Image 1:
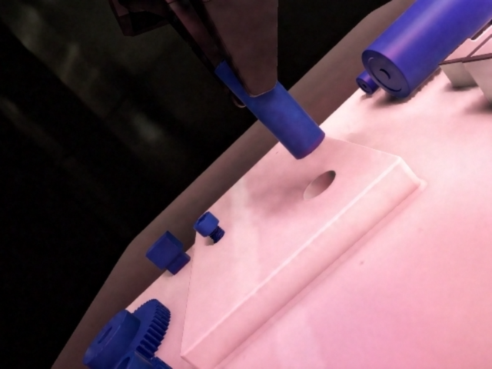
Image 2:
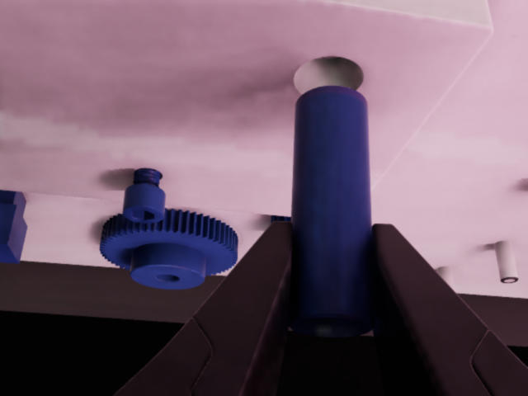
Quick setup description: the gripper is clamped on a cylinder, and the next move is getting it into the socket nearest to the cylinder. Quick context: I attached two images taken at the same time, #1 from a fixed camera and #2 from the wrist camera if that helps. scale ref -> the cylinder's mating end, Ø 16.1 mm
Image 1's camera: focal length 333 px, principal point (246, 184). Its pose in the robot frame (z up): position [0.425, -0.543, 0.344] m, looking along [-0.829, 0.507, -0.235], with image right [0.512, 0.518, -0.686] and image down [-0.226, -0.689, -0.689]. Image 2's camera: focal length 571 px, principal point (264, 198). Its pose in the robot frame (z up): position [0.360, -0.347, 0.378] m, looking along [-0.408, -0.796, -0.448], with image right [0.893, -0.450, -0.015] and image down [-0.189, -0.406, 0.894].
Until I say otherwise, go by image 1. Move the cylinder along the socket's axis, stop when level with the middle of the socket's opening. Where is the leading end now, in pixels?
(331, 170)
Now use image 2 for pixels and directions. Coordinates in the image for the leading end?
(331, 106)
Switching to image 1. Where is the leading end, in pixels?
(310, 147)
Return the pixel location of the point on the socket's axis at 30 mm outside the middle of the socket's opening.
(272, 133)
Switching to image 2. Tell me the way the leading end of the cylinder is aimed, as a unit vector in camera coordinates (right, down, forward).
[0.05, -0.90, 0.44]
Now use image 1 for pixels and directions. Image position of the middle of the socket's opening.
(319, 184)
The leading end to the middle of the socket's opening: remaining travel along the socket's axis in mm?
14 mm
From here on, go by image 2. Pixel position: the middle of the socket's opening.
(328, 79)
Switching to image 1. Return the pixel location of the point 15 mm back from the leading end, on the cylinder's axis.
(287, 121)
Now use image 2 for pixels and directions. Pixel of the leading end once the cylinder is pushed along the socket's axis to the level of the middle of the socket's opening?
(329, 56)
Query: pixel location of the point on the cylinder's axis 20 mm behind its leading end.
(331, 185)
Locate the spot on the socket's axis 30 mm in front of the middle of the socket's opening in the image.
(333, 187)
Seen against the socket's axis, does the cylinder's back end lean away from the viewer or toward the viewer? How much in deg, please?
0°
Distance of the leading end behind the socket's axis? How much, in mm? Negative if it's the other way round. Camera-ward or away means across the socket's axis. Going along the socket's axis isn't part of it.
-9
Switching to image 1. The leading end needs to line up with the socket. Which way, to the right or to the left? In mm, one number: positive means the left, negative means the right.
8
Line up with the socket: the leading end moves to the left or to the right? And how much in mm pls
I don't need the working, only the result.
8 mm left
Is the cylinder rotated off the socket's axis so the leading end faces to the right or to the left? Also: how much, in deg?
1° right
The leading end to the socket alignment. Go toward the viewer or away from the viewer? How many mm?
3 mm toward
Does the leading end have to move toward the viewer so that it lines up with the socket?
Yes
